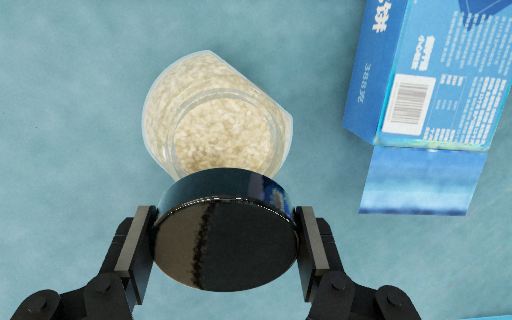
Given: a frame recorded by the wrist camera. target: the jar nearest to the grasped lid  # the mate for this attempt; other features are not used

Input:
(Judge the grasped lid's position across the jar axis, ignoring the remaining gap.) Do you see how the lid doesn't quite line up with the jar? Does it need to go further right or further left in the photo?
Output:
It needs to go further right.

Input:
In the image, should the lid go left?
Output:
No

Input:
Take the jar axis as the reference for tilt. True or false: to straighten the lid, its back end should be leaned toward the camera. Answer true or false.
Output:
true

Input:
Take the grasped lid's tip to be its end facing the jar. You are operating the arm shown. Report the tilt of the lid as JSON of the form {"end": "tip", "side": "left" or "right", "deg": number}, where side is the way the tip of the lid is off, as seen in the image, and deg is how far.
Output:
{"end": "tip", "side": "right", "deg": 9}

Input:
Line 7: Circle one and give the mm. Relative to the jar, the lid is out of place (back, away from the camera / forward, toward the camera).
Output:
Back, away from the camera, 27.5 mm

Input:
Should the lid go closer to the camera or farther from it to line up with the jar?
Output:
Closer
